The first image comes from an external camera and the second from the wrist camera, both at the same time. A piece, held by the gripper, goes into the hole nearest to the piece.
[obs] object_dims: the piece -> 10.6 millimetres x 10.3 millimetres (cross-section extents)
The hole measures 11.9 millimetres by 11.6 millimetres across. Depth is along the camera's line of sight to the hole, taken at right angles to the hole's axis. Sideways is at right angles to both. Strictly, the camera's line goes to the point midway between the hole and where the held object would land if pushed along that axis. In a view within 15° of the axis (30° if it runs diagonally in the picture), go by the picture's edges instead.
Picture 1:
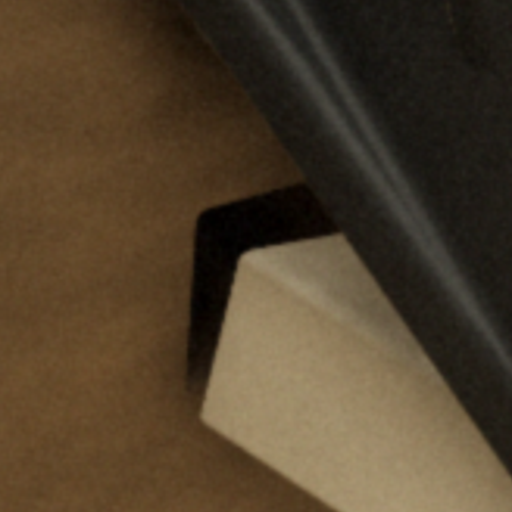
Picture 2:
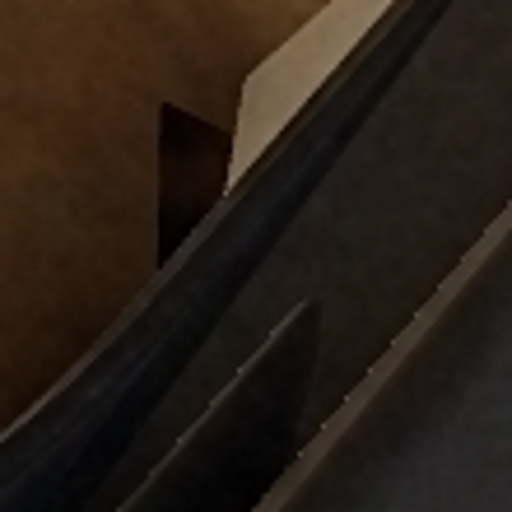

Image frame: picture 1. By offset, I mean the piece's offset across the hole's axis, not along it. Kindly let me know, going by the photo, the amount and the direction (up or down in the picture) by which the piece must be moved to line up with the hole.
Up, 1.6 mm

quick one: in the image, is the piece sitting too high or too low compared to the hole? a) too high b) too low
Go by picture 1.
b

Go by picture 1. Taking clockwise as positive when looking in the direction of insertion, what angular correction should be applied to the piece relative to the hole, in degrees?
-8°

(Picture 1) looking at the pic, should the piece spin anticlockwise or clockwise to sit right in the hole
anticlockwise

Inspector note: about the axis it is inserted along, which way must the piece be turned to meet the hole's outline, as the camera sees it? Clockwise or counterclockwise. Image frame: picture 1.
counterclockwise
